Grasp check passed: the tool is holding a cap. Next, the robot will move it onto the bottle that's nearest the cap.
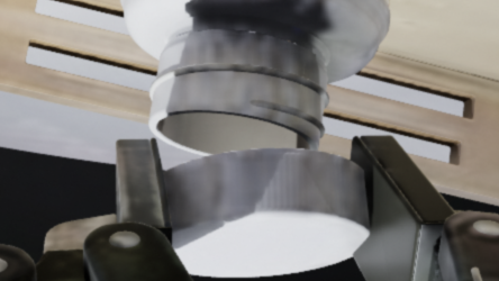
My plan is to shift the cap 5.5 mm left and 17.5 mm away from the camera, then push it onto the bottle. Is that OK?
No. Swing the cap's rear end 12° left and 7° away from the camera, pivoting on its leading end. Then make that move, and push it straight on.

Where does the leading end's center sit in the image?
(253, 189)

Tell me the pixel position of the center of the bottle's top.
(232, 138)

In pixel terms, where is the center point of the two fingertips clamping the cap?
(249, 185)

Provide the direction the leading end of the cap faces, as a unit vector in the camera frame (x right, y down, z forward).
[-0.03, -0.94, 0.35]

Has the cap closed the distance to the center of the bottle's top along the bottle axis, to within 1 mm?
no

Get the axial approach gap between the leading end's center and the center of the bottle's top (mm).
14.1 mm

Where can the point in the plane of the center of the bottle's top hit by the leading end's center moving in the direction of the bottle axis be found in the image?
(264, 116)

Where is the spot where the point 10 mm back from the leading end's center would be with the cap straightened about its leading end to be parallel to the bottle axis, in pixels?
(245, 243)
